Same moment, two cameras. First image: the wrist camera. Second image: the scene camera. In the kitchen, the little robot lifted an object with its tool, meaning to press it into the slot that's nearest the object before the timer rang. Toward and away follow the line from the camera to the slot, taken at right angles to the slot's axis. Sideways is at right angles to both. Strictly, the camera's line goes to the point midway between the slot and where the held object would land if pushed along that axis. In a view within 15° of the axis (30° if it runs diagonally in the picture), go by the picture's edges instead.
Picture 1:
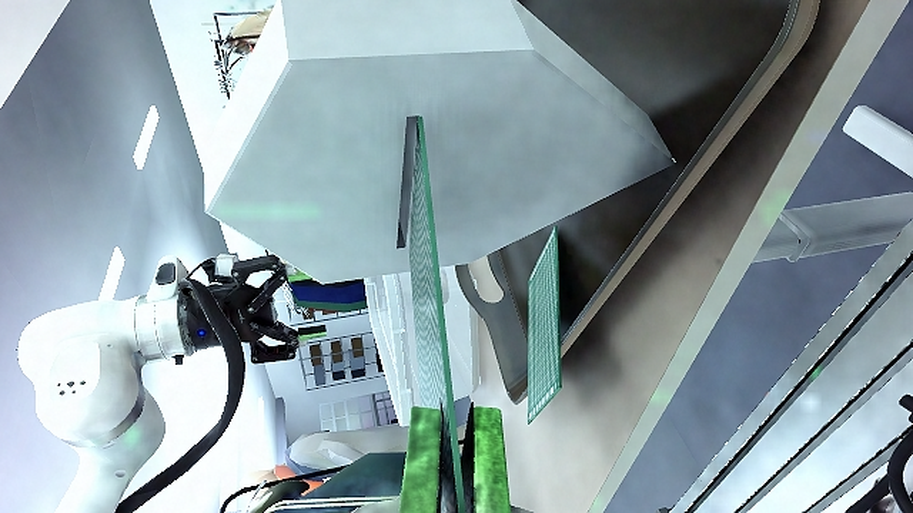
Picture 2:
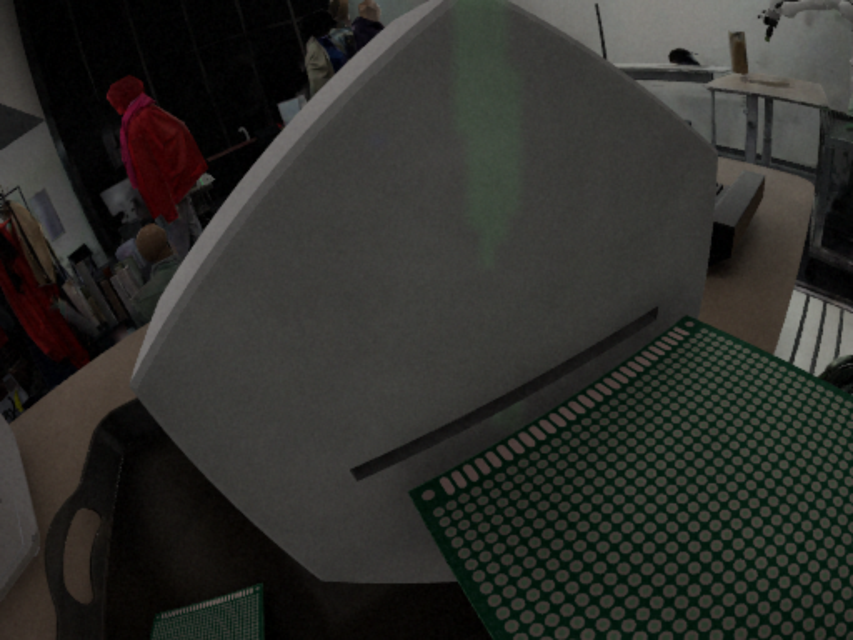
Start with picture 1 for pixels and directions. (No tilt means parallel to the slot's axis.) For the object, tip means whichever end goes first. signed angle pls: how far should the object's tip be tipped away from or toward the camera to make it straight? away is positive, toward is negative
-3°

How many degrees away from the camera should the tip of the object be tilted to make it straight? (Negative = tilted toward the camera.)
-3°

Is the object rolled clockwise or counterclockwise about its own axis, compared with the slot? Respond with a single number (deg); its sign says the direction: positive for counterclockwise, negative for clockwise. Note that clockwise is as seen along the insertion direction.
+1

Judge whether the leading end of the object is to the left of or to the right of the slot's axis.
right

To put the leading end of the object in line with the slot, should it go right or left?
left

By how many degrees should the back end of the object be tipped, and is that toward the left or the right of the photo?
7°, toward the right.

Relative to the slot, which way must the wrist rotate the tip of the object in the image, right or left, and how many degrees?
Left, 7 degrees

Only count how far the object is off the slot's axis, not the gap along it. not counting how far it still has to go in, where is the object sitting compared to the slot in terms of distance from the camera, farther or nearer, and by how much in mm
nearer, 6.4 mm

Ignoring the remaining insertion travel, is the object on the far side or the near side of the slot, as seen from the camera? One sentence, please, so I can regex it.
It is on the near side.
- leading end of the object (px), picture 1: (414, 194)
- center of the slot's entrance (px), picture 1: (406, 192)
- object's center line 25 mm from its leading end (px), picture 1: (419, 247)
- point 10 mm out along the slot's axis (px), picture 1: (411, 212)
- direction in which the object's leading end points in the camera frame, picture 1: [-0.11, -0.83, 0.54]
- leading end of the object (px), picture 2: (575, 396)
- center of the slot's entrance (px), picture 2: (531, 387)
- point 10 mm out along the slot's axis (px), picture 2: (559, 415)
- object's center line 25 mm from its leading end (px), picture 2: (661, 460)
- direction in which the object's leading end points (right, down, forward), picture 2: [-0.38, -0.34, 0.86]
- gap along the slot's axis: 6.7 mm
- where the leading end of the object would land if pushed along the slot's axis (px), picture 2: (556, 378)
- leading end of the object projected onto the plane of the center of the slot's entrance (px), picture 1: (411, 181)
